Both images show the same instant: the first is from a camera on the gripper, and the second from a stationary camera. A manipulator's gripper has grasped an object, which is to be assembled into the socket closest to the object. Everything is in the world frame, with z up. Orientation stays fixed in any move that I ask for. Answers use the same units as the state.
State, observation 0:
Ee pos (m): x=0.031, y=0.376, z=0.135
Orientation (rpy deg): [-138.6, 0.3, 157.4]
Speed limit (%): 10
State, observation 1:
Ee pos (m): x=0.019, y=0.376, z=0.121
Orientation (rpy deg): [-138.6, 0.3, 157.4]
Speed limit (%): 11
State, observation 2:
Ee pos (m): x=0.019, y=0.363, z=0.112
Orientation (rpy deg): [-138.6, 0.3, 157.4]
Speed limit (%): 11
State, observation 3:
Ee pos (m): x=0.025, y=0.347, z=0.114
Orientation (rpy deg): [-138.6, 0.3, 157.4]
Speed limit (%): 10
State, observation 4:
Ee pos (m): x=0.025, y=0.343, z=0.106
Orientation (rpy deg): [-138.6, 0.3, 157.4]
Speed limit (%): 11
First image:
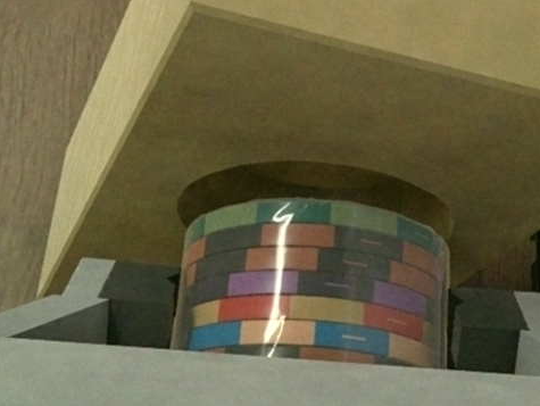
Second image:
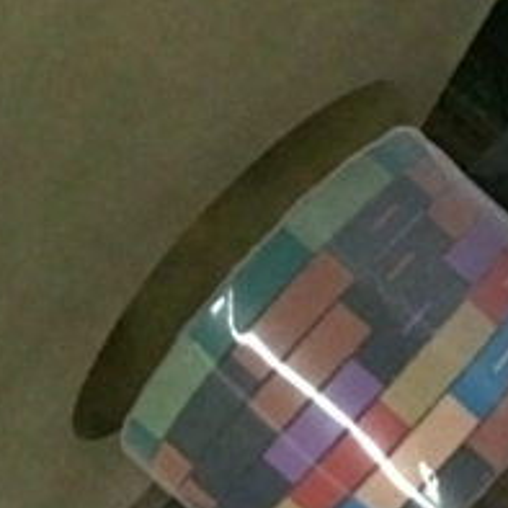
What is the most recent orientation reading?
[-138.6, 0.3, 157.4]

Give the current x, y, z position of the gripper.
x=0.025, y=0.343, z=0.106
